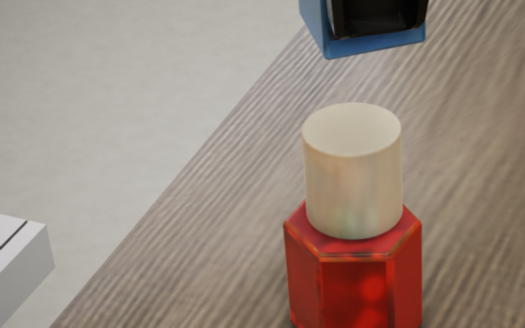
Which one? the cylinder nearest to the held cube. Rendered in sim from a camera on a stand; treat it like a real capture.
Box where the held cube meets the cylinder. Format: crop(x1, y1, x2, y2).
crop(240, 0, 500, 260)
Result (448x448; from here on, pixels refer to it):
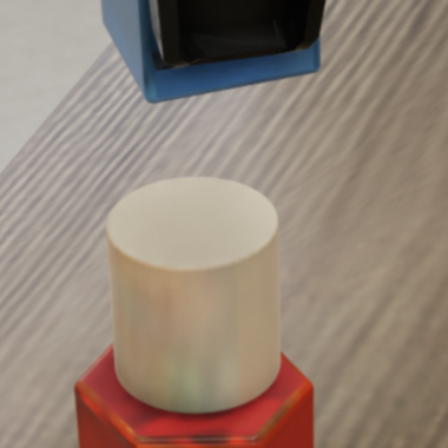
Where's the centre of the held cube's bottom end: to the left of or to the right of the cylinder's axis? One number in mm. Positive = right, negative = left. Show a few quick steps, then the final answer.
Lower end at x=209, y=48, cylinder at x=191, y=220
Gap along the axis ≈ 30.5 mm
Pushed straight on, it lands at x=215, y=209
Its miss has a component of 23.7 px right
Scale that way ≈ 6.01 px/mm
Offset = 23.7 / 6.01 = 3.9 mm
So: 3.9
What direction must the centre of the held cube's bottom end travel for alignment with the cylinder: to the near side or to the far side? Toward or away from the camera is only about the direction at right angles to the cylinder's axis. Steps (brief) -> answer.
Lower end at x=209, y=48, cylinder at x=191, y=220
Gap along the axis ≈ 30.5 mm
Pushed straight on, it lands at x=215, y=209
Its miss has a component of 9.3 px to the far side
Scale that way ≈ 3.2 px/mm
Offset = 9.3 / 3.2 = 2.9 mm
So: near side
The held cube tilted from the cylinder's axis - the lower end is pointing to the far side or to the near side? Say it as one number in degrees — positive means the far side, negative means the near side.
1
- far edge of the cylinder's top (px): x=190, y=174
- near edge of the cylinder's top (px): x=193, y=268
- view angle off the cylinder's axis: 58 degrees
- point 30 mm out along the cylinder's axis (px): x=185, y=60
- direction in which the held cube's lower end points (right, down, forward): [0.09, 0.82, 0.56]
